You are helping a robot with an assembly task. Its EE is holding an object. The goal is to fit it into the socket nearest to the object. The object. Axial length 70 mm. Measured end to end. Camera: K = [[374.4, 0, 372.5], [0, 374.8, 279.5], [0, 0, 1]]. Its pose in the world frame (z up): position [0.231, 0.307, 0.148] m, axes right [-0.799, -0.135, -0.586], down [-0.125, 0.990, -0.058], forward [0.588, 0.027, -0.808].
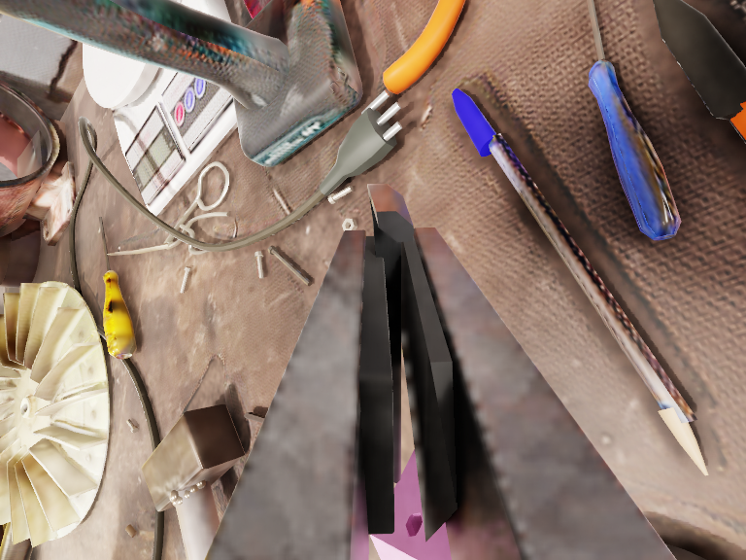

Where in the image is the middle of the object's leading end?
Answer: (398,480)
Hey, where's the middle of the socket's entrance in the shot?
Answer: (413,524)
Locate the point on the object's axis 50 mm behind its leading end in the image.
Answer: (388,293)
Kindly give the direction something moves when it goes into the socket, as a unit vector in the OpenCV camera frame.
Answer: [0.23, 0.85, 0.47]
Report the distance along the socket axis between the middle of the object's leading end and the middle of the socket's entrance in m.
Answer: 0.0176 m
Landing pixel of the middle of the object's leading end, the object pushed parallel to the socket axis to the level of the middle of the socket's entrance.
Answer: (412,521)
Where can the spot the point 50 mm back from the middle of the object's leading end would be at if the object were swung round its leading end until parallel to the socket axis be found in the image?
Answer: (338,302)
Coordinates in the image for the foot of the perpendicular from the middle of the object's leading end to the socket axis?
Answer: (399,482)
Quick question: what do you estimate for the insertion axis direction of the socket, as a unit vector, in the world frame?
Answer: [-0.01, 0.82, -0.57]
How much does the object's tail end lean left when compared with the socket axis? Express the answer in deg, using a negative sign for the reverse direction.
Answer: -10
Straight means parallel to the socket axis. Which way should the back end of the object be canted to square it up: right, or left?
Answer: It should be canted left.
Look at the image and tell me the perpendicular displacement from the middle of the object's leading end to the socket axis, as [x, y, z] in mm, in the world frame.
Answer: [-0.6, 0.2, 0.2]
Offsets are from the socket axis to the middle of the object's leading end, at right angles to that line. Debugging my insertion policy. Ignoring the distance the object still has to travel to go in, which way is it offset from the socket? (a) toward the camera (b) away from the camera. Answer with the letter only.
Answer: b
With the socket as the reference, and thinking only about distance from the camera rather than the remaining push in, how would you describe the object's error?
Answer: Further from the camera than the target
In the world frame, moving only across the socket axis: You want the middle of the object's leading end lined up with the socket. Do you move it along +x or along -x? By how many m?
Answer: -x, 0.0006 m
